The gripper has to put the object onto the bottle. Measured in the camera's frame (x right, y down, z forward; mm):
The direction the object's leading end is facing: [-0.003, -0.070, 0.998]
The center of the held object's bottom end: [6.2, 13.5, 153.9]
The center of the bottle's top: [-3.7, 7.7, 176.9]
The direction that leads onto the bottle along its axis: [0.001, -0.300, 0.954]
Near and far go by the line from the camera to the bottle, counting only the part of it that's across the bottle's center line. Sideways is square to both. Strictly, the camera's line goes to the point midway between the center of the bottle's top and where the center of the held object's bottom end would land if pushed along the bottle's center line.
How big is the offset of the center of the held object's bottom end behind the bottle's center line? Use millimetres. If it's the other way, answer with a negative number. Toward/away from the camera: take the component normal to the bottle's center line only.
-1.2
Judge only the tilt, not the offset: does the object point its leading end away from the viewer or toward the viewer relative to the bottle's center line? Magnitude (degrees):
13° away
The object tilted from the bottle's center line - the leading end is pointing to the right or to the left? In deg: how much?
0°
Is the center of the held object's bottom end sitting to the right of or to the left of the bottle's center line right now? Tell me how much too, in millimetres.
10.0 mm right
